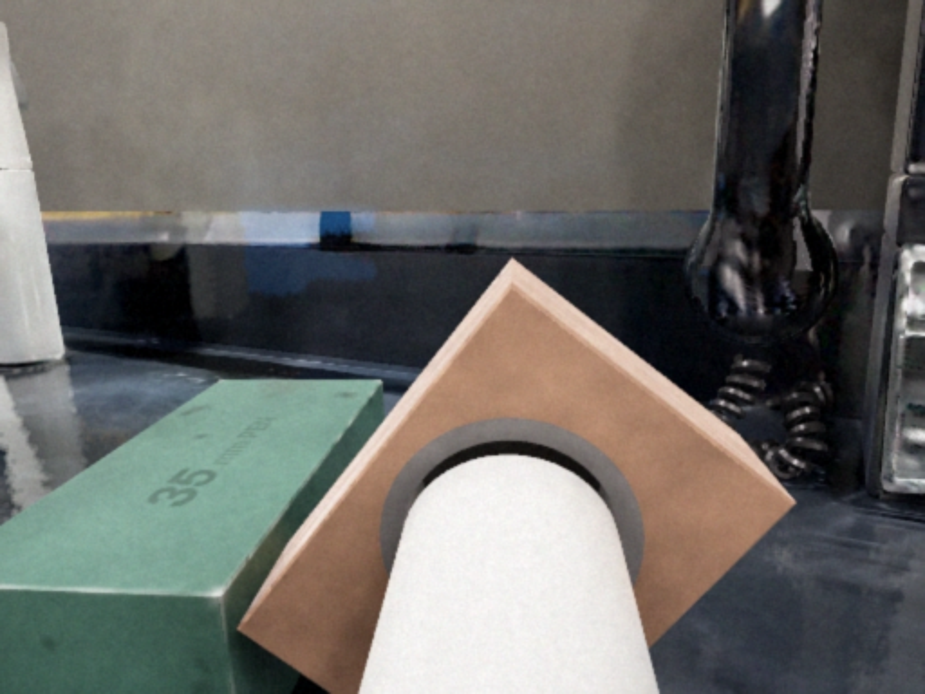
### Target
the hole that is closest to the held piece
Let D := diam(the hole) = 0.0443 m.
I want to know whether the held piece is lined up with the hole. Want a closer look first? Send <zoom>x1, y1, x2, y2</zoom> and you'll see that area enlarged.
<zoom>300, 284, 710, 694</zoom>
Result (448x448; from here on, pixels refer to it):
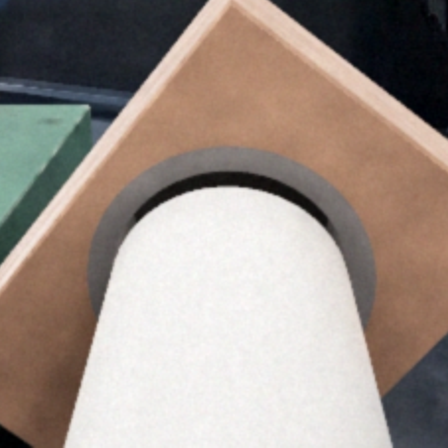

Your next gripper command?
Swing the held piece's rear end 3° towards the camera, pivoting on its leading end. Shift the held piece 0.5 mm towards the camera. Then slide it straight in.

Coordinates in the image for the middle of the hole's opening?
[229, 282]

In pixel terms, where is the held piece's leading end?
[229, 291]

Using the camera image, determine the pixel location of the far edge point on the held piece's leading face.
[228, 390]

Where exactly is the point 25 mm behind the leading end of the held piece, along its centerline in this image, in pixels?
[228, 386]

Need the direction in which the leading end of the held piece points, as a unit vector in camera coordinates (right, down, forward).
[0.07, -0.30, 0.95]

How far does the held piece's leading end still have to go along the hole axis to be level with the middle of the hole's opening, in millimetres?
2.5 mm

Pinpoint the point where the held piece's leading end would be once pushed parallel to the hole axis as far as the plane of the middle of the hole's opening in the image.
[229, 284]
